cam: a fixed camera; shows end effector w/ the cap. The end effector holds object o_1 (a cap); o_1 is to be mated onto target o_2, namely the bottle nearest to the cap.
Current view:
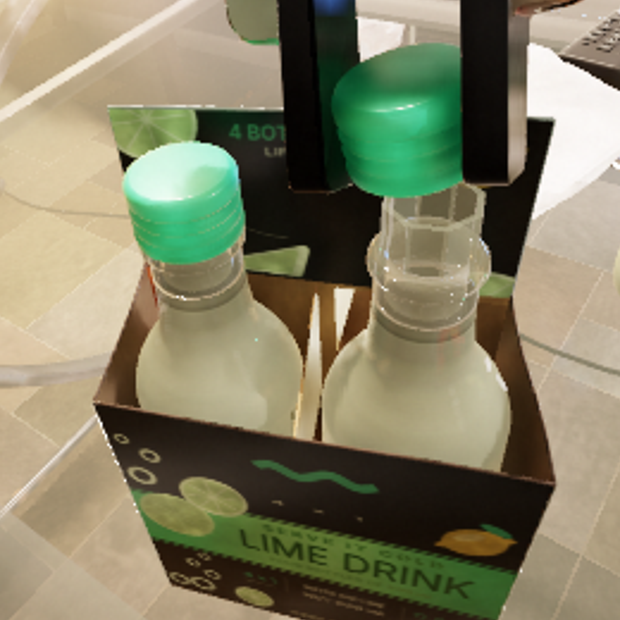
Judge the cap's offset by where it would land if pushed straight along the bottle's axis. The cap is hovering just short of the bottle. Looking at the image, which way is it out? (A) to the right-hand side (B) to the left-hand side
B

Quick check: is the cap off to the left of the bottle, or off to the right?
It's off to the left.

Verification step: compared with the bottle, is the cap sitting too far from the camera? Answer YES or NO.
NO

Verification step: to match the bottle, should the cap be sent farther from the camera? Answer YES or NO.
YES

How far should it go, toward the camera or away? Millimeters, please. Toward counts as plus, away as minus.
-3.8 mm

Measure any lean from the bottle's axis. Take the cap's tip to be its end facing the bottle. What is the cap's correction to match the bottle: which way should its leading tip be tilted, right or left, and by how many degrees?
Left, 12 degrees

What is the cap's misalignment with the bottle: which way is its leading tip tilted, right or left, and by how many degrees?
Right, 12 degrees

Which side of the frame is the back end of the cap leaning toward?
Left
